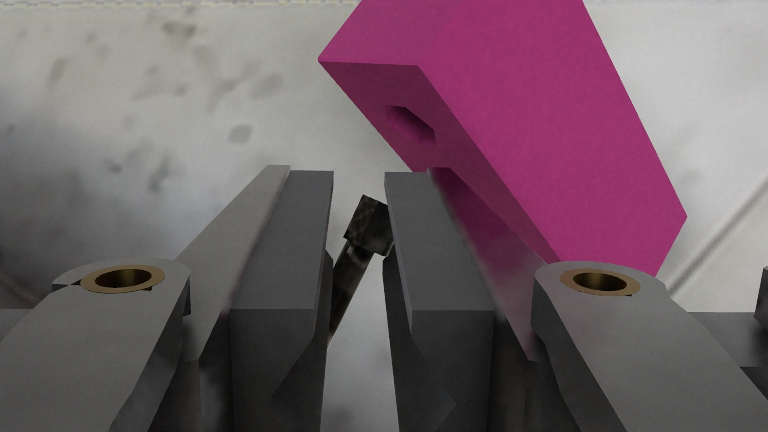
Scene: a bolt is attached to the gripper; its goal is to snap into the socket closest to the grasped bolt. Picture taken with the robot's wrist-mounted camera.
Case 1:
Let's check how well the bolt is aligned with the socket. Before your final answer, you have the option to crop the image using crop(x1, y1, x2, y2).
crop(270, 60, 620, 410)
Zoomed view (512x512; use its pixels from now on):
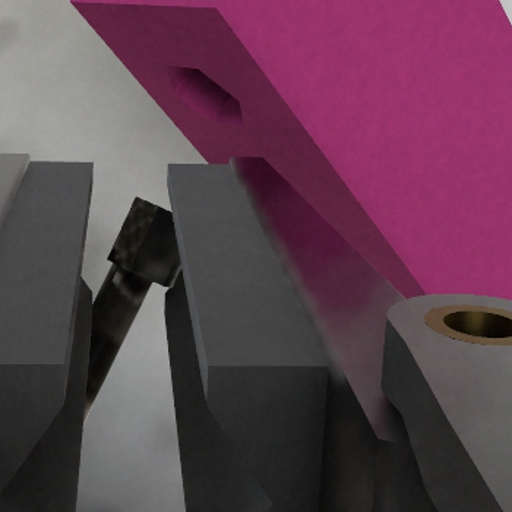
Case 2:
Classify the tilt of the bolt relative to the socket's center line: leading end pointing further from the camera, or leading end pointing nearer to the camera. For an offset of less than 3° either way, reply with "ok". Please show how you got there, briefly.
If it were straight, the bolt would be seen about 74° from end-on
It's seen about 88° from end-on
Its rear end leans 88 - 74 = 14° further from the camera, so its leading end points nearer to the camera
Final answer: Nearer
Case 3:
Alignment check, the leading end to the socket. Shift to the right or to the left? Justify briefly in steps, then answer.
Leading end at (169, 210), socket at (205, 96)
Gap along the axis ≈ 16.3 mm
Pushed straight in, it lands at (239, 108)
Its miss has a component of 34.7 px to the right
Scale that way ≈ 7.84 px/mm
Offset = 34.7 / 7.84 = 4.4 mm
Final answer: Left
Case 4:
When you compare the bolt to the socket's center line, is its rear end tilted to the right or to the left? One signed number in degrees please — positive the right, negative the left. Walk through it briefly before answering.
Leading end at (169, 210)
20 mm back along its center line: (98, 359)
If it were straight, that would be at (76, 346)
The difference has a component of 26.5 px to the right
At about 8.38 px/mm, that's 26.5 / 8.38 = 3.2 mm
Its rear end leans asin(3.2 / 20) = 9° that way, so its leading end points to the left
Final answer: 9
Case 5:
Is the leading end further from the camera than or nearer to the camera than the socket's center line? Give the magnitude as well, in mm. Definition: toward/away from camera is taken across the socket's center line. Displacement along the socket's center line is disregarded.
3.1 mm nearer
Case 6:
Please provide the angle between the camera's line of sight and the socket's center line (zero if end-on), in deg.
68
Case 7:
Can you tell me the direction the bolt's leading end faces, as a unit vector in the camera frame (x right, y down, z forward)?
[0.43, -0.90, 0.01]
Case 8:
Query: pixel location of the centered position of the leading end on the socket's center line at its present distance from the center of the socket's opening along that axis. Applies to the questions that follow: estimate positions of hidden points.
(135, 196)
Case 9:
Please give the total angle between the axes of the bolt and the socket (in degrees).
17
